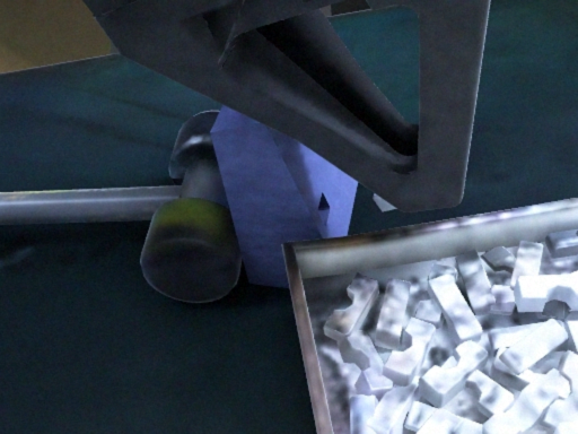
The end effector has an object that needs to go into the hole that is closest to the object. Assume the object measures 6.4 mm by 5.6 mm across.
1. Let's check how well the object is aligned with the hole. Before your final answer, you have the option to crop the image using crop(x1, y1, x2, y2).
crop(280, 120, 430, 270)
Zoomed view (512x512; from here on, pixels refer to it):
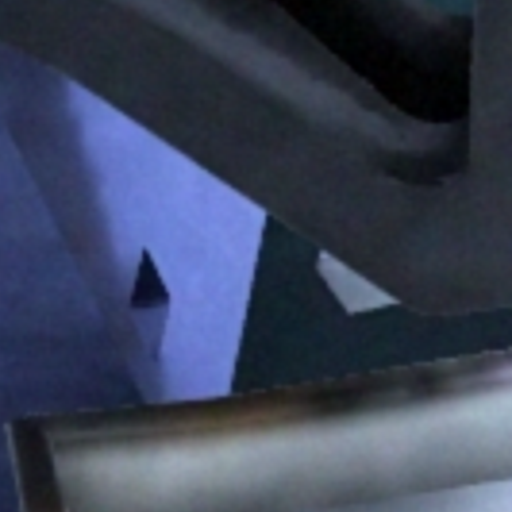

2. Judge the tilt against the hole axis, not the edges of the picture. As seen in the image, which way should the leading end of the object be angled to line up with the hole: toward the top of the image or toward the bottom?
top

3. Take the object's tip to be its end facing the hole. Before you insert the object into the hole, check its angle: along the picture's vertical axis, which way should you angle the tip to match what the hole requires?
Up

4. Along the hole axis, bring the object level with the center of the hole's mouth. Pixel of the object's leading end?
x=120, y=287

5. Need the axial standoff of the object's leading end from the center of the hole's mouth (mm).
17

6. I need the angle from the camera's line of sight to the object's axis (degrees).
63

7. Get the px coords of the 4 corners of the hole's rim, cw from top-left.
x=144, y=243, x=171, y=300, x=155, y=367, x=127, y=309

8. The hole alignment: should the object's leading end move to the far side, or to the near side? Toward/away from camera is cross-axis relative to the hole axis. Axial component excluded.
far side

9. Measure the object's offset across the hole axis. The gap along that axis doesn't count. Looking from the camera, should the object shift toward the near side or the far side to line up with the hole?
Far side

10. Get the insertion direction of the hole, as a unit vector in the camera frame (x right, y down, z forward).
[-0.91, 0.11, 0.41]

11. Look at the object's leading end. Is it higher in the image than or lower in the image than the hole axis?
higher

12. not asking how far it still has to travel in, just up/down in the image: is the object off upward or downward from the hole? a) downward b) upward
b

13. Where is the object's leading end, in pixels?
x=341, y=258

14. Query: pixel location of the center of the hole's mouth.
x=150, y=305

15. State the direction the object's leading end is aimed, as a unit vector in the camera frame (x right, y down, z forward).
[-0.79, 0.21, 0.58]

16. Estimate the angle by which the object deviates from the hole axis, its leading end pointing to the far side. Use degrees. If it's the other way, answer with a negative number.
11

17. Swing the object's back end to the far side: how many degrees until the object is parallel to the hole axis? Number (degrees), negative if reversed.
11
